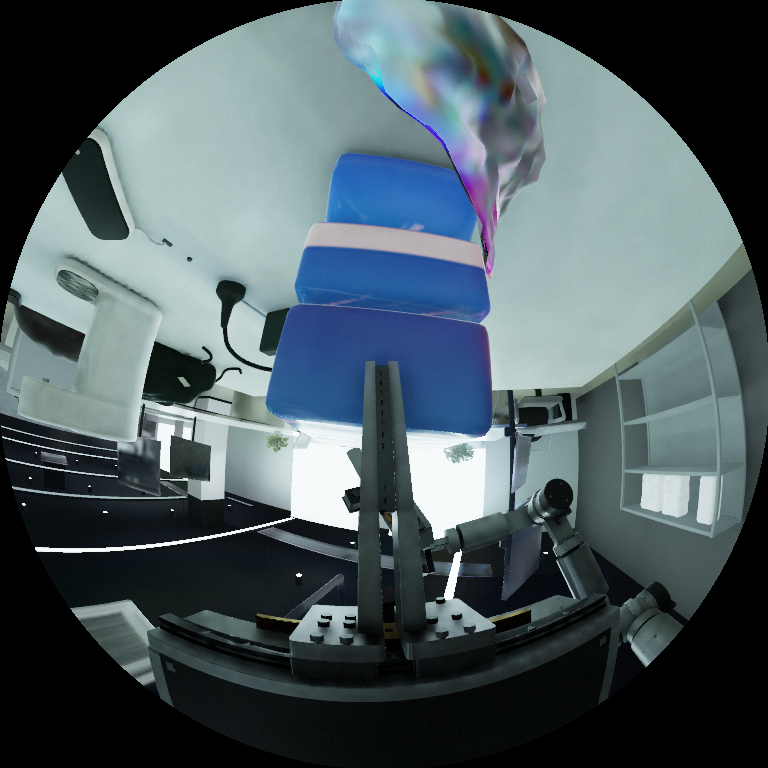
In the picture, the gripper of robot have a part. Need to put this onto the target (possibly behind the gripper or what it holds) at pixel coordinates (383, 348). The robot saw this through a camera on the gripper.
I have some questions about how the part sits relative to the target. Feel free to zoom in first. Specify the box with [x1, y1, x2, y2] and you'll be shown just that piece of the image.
[220, 140, 590, 510]
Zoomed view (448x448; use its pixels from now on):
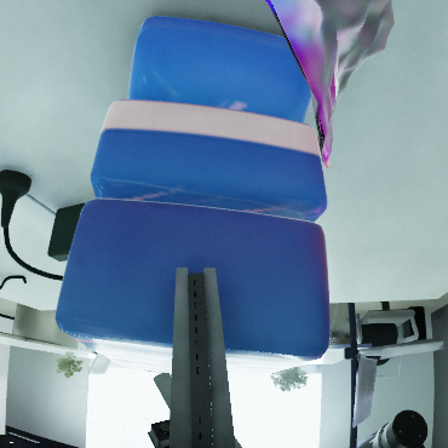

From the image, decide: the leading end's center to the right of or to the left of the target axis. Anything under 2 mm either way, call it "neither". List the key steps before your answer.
Leading end at [197, 269], target at [197, 252]
Gap along the axis ≈ 10.6 mm
Pushed straight on, it lands at [198, 252]
Its miss has a component of 1.1 px to the right
Scale that way ≈ 1.69 px/mm
Offset = 1.1 / 1.69 = 0.7 mm
Answer: neither

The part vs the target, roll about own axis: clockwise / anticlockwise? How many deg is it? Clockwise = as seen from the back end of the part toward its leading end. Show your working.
Across its leading end, its midline runs from [117, 261] to [278, 278]
Matched to the target, that would run from [116, 258] to [276, 280]
So it's rolled about 4° anticlockwise
Answer: Anticlockwise, 4°

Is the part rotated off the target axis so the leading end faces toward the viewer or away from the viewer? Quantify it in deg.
Away, 4°

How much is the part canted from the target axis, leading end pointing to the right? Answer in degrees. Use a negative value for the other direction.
3

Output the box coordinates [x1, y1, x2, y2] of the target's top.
[99, 187, 321, 287]
